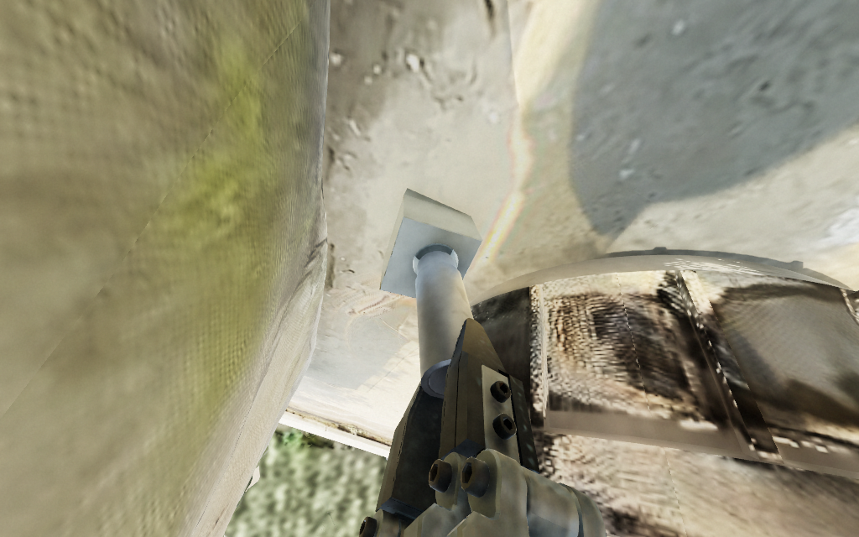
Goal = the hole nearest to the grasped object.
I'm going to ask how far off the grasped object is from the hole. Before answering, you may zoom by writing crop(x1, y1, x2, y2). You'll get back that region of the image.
crop(350, 210, 540, 400)
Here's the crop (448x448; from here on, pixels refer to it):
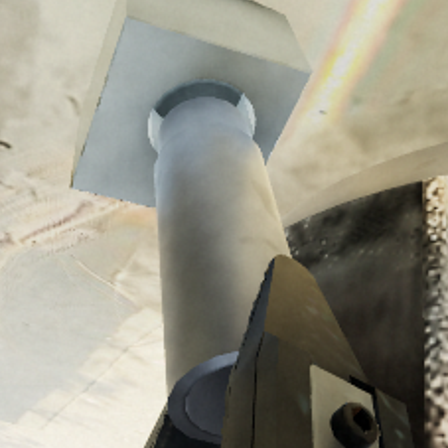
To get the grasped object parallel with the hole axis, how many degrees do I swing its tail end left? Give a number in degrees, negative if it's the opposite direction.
0
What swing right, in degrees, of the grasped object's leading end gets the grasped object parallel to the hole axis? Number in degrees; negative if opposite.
0
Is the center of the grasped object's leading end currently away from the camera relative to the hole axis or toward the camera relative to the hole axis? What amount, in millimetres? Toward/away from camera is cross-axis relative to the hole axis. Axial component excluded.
Away, 2.1 mm
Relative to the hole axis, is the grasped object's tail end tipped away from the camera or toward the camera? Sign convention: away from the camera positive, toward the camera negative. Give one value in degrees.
1
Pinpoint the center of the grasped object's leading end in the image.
(203, 135)
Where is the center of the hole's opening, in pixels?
(201, 126)
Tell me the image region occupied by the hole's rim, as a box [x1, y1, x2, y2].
[148, 79, 255, 170]
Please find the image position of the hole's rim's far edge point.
(208, 170)
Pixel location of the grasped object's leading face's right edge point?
(248, 128)
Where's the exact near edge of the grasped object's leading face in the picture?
(197, 97)
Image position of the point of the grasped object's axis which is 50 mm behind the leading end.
(227, 276)
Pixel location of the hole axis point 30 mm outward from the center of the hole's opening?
(213, 197)
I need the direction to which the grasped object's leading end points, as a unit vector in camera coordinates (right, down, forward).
[-0.07, -0.56, 0.82]
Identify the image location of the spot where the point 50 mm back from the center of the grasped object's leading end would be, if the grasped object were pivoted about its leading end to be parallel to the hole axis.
(225, 272)
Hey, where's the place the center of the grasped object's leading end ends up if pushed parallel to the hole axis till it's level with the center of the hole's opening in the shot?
(203, 133)
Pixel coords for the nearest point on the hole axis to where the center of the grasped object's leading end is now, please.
(202, 129)
